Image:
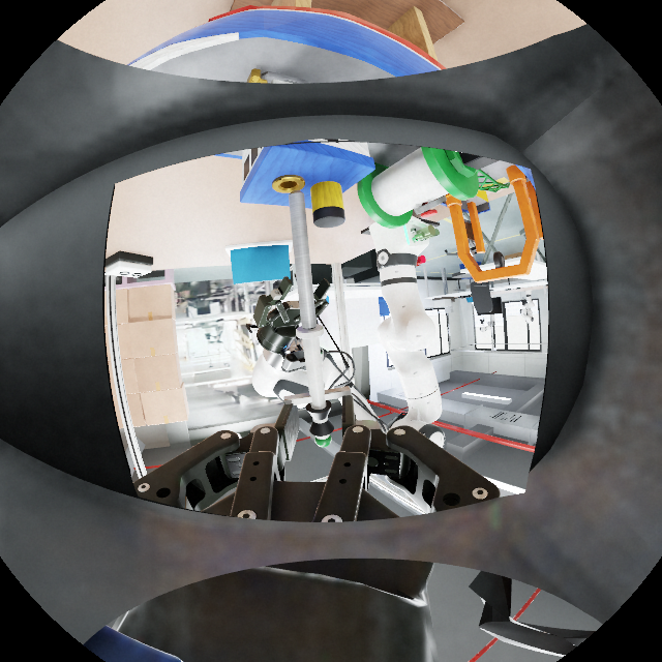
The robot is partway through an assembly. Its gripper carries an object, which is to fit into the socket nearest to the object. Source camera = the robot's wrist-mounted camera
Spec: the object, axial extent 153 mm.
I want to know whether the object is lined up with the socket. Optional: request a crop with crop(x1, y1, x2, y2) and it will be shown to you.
crop(230, 160, 340, 270)
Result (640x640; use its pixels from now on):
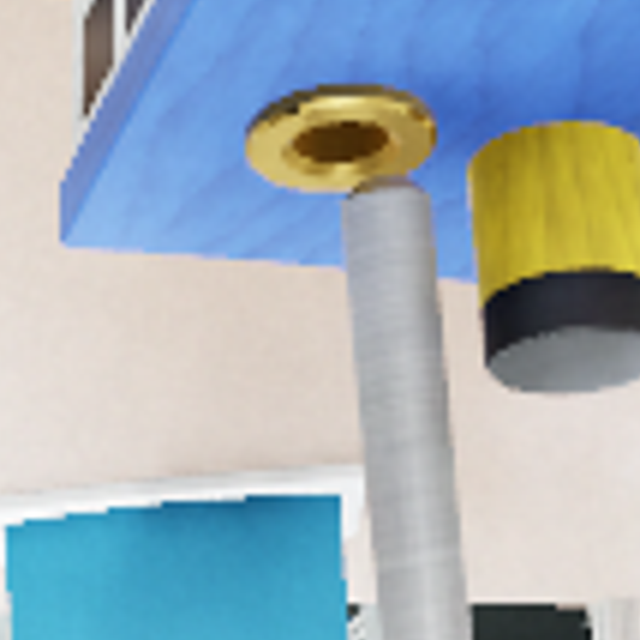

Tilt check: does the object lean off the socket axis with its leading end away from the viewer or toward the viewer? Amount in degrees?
toward, 16°

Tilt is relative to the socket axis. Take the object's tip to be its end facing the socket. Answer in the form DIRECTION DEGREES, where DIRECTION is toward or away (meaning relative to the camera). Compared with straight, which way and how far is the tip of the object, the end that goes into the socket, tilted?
toward 16
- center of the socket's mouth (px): (341, 150)
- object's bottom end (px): (383, 180)
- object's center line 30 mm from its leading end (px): (414, 514)
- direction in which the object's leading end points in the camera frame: [-0.08, -0.95, -0.30]
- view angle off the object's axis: 78°
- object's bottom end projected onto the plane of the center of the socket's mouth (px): (381, 146)
